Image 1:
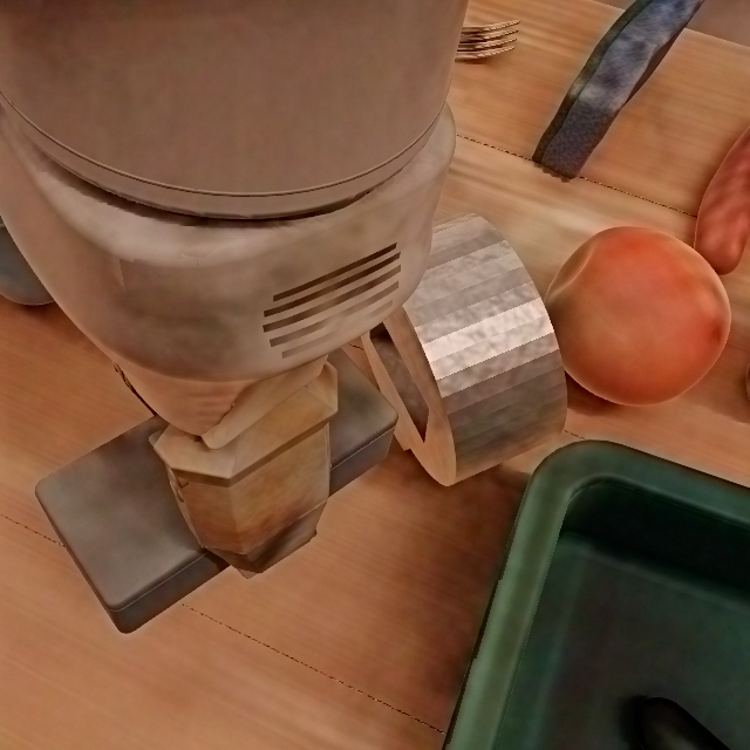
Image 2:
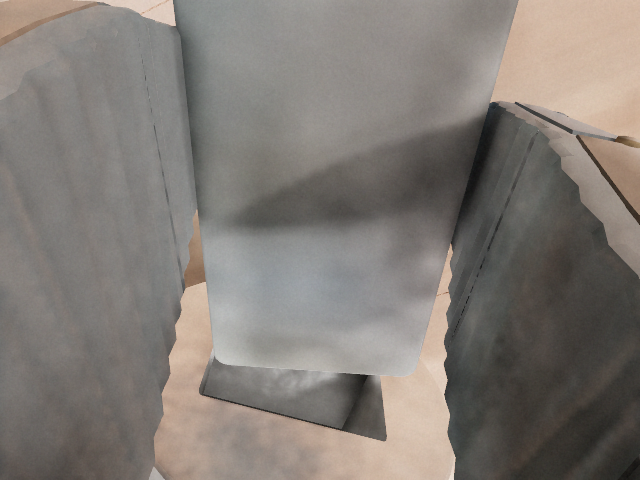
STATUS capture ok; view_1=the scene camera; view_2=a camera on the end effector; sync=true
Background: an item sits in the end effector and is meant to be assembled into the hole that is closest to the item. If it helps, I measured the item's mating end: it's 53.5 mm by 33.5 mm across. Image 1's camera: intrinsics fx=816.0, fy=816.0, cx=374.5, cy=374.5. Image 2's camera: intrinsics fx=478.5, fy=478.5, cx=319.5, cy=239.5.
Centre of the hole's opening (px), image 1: [397, 370]
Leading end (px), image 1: [355, 388]
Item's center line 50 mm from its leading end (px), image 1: [253, 452]
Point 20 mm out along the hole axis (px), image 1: [352, 389]
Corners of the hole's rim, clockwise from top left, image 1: [369, 296], [429, 408], [424, 443], [369, 338]
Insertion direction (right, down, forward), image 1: [0.91, -0.37, 0.19]
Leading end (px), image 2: [317, 326]
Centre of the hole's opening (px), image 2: [299, 374]
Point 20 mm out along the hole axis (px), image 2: [319, 324]
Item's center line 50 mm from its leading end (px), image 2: [329, 176]
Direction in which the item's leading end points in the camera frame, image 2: [-0.06, 0.80, 0.60]
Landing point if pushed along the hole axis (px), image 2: [298, 372]
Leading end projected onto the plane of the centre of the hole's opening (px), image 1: [397, 371]
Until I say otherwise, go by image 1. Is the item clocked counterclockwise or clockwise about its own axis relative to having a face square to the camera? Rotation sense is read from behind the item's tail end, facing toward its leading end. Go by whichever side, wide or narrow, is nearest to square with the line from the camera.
Counterclockwise
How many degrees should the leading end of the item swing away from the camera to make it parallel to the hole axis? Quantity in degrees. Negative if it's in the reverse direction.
-15
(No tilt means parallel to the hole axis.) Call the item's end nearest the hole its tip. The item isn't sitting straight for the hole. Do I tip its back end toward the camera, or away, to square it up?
Away
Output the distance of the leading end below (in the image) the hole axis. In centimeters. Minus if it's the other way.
0.03
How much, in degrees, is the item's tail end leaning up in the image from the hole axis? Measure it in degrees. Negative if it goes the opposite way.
-9
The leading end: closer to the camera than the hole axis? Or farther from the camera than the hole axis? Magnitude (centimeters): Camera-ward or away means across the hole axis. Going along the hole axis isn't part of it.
Farther, 0.04 cm
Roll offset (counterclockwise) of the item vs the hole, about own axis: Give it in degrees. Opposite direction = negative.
1
